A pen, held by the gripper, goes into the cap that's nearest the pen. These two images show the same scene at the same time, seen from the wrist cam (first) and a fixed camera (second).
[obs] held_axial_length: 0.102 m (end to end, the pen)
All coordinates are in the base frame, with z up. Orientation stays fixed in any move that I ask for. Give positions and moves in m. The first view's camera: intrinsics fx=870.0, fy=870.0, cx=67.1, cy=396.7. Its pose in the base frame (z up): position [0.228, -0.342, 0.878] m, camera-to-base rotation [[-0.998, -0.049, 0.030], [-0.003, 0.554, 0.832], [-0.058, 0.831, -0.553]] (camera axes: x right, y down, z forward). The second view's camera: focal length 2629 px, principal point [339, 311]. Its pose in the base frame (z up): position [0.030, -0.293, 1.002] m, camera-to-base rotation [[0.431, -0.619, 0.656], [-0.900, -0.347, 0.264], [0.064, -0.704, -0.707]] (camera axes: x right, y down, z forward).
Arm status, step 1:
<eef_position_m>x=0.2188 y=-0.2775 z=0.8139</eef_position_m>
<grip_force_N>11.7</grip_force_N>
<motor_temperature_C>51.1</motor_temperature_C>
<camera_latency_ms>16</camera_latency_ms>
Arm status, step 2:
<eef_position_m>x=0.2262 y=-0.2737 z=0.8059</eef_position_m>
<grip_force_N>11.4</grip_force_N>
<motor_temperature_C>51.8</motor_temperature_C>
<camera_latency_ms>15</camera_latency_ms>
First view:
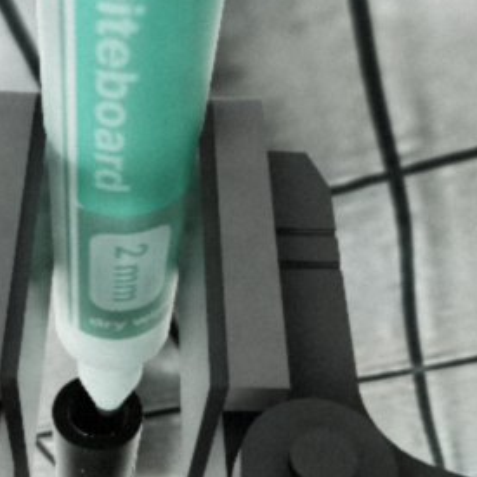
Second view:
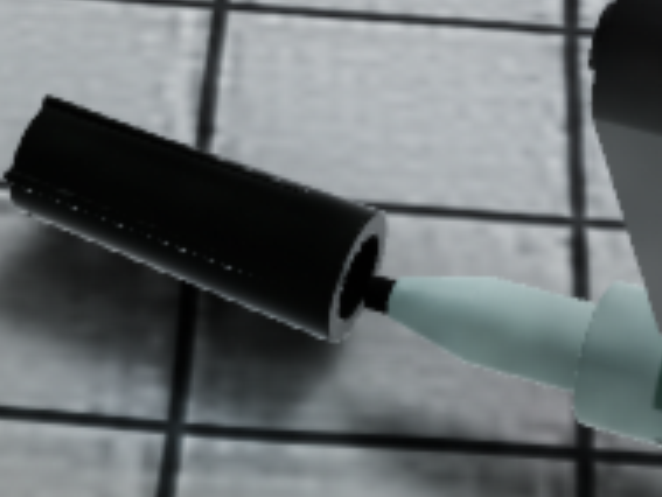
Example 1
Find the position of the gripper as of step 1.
x=0.2188 y=-0.2775 z=0.8139

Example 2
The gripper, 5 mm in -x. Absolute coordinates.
x=0.2212 y=-0.2737 z=0.8059
